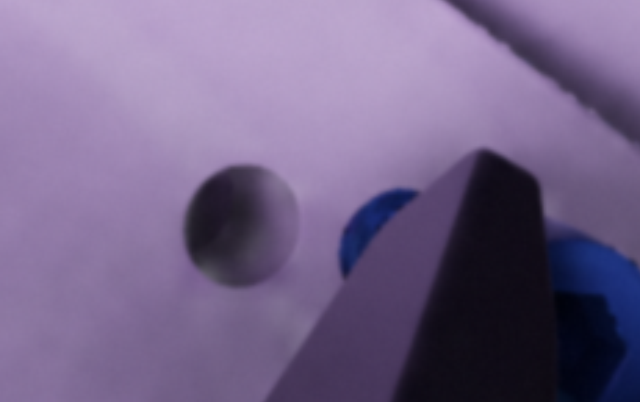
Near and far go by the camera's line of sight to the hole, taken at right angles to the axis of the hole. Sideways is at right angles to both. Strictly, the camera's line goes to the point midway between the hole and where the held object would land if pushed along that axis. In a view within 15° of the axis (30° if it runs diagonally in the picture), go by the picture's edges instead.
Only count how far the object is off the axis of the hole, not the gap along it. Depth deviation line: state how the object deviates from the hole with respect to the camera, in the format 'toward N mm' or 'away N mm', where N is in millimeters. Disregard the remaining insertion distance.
away 1.1 mm
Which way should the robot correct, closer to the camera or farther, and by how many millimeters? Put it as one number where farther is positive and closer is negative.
-1.1 mm
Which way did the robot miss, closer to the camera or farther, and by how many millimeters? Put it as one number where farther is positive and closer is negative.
+1.1 mm
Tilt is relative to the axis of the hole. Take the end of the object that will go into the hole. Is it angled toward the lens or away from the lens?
Away from the lens
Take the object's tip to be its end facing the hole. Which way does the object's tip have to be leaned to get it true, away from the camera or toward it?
Toward
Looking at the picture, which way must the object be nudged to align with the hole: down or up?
Down
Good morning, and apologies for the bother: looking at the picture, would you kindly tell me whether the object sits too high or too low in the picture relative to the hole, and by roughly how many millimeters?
Too high, by 2.7 mm
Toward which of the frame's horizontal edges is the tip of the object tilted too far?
Toward the top edge
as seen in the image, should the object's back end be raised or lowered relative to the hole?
it should be raised.
